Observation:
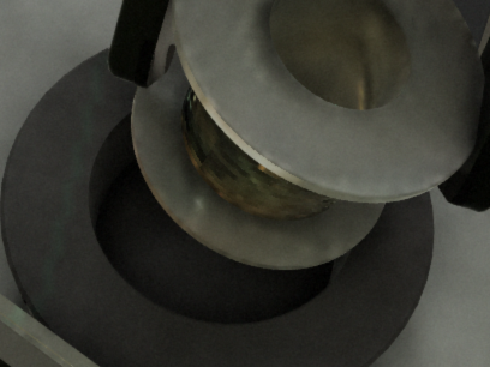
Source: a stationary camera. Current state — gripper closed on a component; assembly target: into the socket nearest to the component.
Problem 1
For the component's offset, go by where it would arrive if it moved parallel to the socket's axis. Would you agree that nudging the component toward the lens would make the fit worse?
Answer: No

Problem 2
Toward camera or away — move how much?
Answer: 9 mm toward the camera.
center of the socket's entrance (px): [227, 194]
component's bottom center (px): [266, 141]
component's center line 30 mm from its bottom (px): [339, 45]
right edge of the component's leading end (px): [384, 190]
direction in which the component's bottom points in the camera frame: [-0.35, 0.35, 0.87]
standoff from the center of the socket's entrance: 8 mm
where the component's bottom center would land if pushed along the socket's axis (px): [260, 162]
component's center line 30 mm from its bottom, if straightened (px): [299, 30]
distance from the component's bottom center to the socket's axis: 10 mm
